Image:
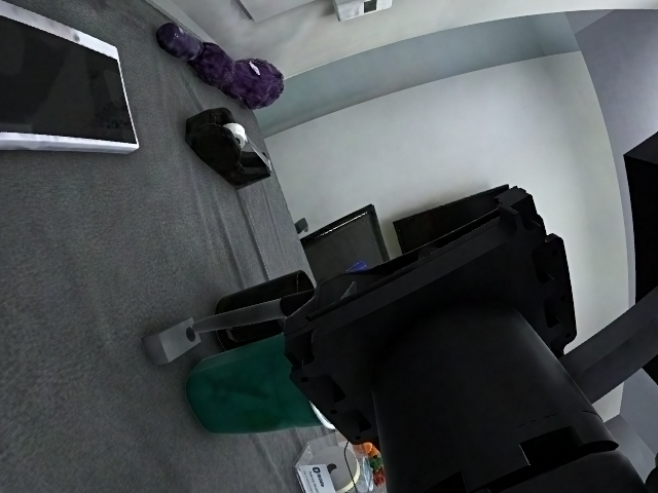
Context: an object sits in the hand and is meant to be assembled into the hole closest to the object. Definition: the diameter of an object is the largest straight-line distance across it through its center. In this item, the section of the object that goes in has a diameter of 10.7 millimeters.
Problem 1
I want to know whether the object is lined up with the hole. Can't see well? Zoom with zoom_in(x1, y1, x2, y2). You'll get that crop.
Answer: zoom_in(140, 290, 250, 400)
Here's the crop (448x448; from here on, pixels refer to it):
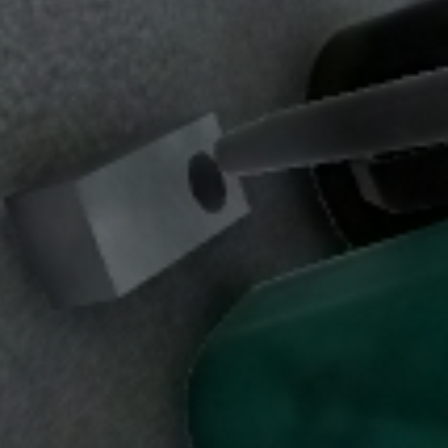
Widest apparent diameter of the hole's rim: 63 px
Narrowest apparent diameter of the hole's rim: 34 px
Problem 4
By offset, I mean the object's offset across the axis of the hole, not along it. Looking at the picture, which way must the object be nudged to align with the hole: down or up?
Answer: Down
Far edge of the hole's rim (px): [224, 177]
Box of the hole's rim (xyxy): [188, 152, 225, 212]
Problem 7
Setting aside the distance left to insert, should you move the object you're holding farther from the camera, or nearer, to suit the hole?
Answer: Farther
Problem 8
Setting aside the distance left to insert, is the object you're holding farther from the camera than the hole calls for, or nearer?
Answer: Nearer
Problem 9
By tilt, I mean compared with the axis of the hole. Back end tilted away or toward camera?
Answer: toward
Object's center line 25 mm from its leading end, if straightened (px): [324, 129]
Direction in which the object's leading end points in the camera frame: [-0.81, 0.31, 0.50]
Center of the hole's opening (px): [207, 182]
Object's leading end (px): [228, 155]
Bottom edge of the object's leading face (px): [234, 176]
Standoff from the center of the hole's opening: 10.3 mm
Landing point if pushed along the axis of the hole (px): [190, 165]
